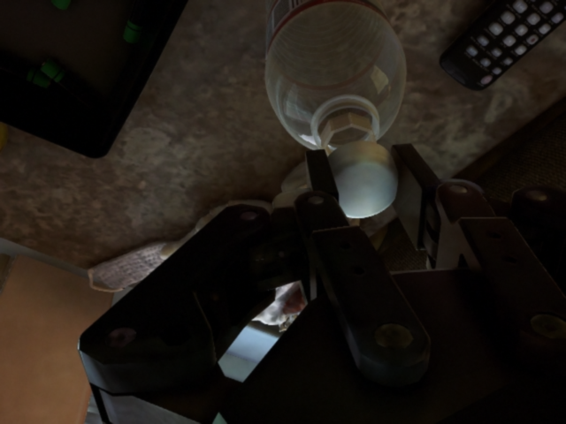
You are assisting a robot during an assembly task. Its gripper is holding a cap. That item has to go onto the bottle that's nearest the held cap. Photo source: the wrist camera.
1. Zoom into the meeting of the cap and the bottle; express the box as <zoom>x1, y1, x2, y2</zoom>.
<zoom>280, 110, 420, 250</zoom>
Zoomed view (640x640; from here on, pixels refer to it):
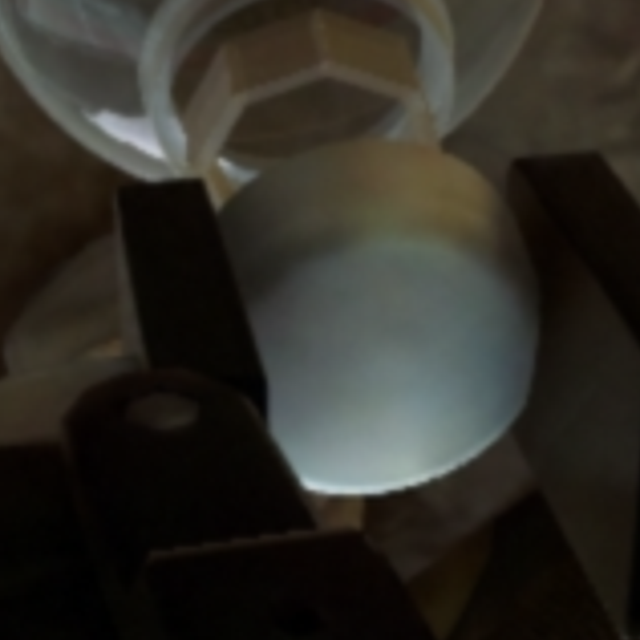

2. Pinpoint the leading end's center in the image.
(352,287)

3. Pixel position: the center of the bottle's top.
(318,168)

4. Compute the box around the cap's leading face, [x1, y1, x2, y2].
[182, 138, 523, 423]

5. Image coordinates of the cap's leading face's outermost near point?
(320,144)

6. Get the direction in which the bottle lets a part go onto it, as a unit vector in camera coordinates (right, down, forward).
[-0.03, -0.71, 0.70]

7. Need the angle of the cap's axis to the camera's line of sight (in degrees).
35

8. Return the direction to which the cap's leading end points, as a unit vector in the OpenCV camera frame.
[-0.05, -0.61, 0.79]

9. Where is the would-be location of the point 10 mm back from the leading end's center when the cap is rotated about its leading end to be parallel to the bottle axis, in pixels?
(371,374)

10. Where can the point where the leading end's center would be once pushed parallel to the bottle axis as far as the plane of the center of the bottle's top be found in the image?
(322,150)

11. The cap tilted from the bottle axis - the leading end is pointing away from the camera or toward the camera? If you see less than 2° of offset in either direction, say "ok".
Away

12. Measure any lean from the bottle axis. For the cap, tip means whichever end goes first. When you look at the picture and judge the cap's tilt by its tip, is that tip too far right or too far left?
The tip is too far left.

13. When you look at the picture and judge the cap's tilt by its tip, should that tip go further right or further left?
The tip should go further right.

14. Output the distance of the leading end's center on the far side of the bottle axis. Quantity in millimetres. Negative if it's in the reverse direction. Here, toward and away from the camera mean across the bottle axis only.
-1.7

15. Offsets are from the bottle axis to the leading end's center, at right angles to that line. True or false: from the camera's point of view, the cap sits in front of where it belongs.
True
